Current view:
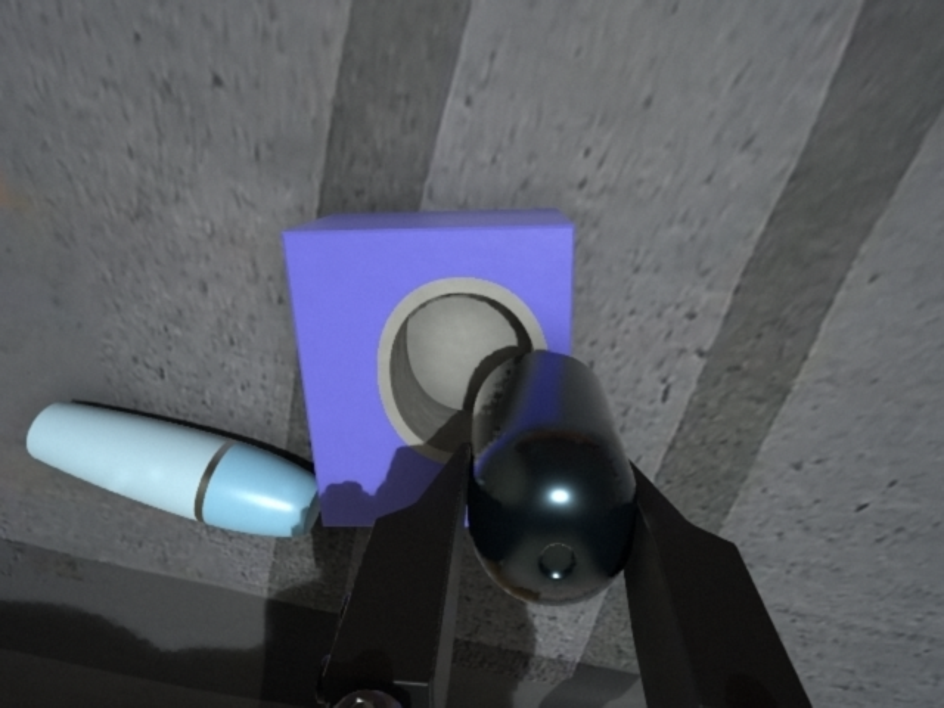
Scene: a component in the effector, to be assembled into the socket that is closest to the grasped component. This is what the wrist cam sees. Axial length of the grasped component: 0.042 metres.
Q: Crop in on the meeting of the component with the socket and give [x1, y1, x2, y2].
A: [310, 150, 760, 600]
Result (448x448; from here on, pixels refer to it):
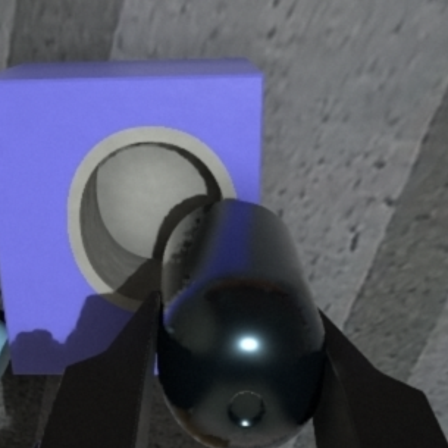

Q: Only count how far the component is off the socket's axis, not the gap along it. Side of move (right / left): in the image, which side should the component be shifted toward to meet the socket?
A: Left

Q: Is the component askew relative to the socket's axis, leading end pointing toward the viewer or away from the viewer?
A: Toward

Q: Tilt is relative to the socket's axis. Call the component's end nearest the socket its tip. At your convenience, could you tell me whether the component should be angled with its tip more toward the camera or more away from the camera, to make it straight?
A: Away

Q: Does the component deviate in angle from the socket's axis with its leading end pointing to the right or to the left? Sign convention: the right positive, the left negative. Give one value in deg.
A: +0.2

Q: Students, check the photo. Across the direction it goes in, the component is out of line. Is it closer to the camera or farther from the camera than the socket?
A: Farther

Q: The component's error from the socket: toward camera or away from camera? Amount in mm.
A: Away from camera, 9.4 mm.
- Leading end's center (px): (230, 273)
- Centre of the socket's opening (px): (152, 226)
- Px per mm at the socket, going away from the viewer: 3.9
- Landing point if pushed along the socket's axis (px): (228, 262)
